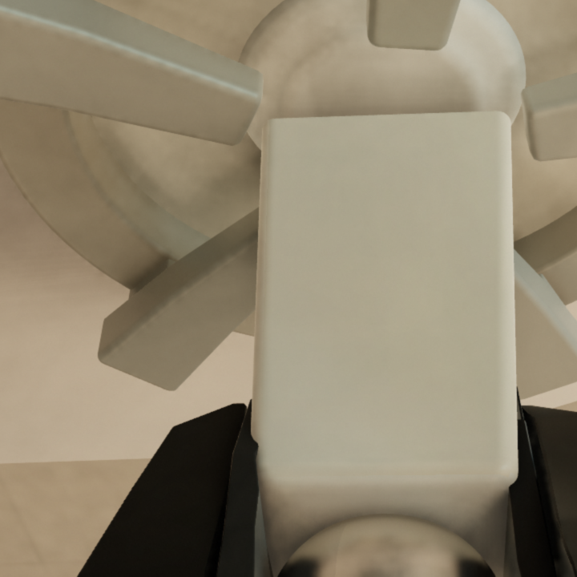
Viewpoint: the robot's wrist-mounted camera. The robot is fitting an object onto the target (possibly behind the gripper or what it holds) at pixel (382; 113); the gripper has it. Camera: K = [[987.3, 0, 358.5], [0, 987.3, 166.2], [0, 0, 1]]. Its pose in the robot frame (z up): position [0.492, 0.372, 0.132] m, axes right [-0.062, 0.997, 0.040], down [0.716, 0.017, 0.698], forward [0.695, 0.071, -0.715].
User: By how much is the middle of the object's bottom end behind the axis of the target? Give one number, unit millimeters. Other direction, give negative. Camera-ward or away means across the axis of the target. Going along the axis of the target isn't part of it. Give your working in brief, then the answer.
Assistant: Leading end at [390, 208], target at [382, 113]
Gap along the axis ≈ 17.3 mm
Pushed straight on, it lands at [383, 134]
Its miss has a component of 20.4 px away from the viewer
Scale that way ≈ 4.47 px/mm
Offset = 20.4 / 4.47 = 4.6 mm
Final answer: 4.6

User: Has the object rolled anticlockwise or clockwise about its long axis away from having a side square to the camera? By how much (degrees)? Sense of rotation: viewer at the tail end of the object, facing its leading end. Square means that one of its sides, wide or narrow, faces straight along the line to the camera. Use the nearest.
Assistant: anticlockwise, 3 degrees

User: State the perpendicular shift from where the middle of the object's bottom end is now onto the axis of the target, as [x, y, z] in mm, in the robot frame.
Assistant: [-4.5, -0.6, 0.0]

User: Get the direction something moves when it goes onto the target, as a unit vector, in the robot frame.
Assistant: [0.00, 0.00, -1.00]

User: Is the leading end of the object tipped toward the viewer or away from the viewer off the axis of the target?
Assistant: away

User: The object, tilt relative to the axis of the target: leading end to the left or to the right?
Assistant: right

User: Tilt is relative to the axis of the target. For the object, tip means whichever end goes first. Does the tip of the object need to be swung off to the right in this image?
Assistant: No.

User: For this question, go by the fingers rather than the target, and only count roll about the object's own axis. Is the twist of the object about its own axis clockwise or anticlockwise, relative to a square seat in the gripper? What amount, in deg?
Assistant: anticlockwise, 1 degree

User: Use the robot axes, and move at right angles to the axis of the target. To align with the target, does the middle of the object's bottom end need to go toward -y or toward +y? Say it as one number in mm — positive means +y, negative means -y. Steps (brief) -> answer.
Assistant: Move to the right ≈ 0.0 mm, along [-0.14, 0.99, 0.00]
Move away from the viewer ≈ -4.6 mm, along [0.99, 0.14, 0.00]
y: 0.0 × 0.99 + -4.6 × 0.14 = -0.6 mm
Final answer: -0.6
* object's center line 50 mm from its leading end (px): [388, 486]
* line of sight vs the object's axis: 40 degrees
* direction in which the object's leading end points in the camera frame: [0.03, -0.61, 0.79]
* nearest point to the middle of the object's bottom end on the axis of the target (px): [388, 188]
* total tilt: 8 degrees
